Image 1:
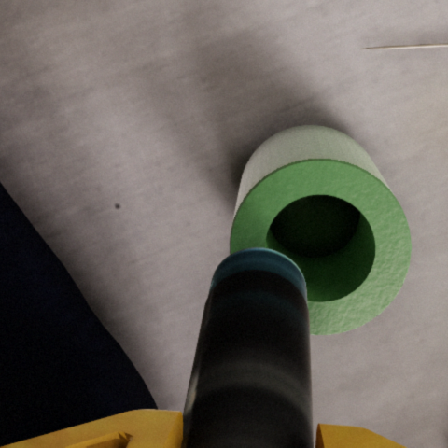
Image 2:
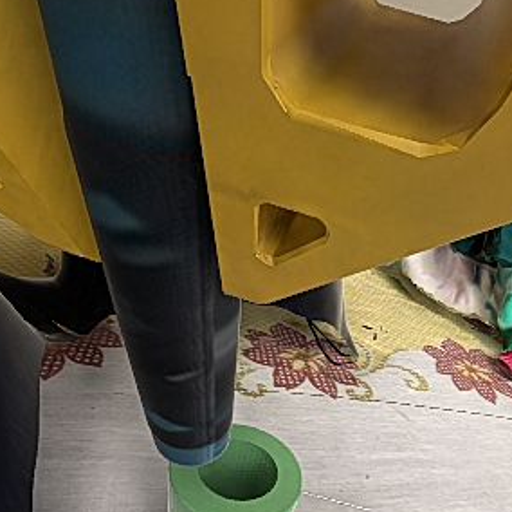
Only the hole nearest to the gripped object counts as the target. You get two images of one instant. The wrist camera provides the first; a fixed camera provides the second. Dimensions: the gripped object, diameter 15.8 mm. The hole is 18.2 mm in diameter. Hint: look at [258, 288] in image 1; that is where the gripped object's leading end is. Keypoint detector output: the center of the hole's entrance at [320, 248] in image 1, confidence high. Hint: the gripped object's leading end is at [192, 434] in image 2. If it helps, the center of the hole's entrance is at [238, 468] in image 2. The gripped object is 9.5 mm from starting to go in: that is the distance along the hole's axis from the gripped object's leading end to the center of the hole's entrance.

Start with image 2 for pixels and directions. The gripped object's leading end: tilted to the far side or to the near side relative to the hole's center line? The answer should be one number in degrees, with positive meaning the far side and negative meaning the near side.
14
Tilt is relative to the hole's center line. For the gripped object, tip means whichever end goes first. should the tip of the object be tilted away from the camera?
no
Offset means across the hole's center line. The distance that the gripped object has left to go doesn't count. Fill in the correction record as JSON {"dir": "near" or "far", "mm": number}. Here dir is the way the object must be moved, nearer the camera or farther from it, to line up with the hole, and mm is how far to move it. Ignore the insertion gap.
{"dir": "far", "mm": 1}
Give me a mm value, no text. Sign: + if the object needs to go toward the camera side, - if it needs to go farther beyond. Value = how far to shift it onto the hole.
-1
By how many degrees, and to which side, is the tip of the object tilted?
4° to the right
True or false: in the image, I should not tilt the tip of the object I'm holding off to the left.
False
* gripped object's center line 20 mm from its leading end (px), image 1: [251, 374]
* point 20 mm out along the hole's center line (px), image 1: [327, 290]
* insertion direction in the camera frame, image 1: [0.05, -0.10, 0.99]
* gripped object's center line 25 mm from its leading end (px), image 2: [183, 336]
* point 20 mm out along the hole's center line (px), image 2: [254, 397]
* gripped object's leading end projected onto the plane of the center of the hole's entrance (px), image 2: [190, 466]
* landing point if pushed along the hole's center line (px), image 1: [259, 269]
